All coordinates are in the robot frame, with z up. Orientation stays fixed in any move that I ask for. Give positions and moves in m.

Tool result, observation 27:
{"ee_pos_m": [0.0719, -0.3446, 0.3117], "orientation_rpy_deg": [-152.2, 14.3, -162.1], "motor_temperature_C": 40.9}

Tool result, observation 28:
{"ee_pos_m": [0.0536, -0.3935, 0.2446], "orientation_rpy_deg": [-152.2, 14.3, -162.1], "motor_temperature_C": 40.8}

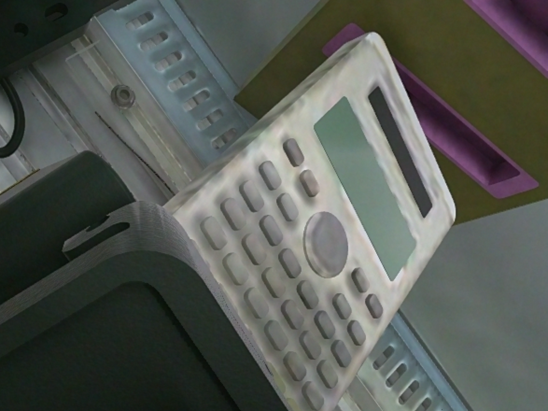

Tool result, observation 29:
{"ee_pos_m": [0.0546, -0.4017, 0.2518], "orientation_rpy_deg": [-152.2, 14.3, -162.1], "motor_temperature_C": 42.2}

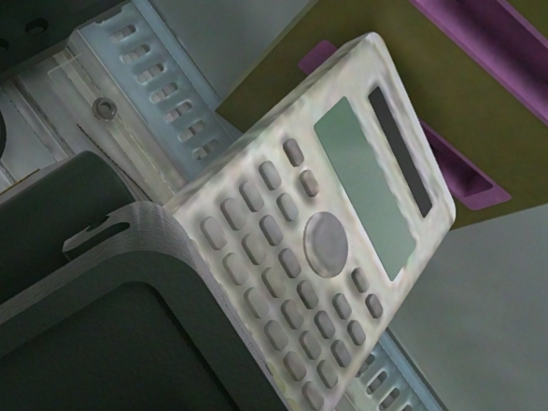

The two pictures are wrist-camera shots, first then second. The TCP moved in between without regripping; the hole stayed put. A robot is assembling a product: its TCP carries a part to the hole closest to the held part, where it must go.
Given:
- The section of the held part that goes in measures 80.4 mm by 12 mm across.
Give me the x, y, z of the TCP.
[0.0546, -0.4017, 0.2518]
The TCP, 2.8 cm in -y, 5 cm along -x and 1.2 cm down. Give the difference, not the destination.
[-0.0500, -0.0280, -0.0120]
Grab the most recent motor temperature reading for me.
42.2 C
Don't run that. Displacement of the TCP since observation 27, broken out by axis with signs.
[-0.0173, -0.0571, -0.0599]
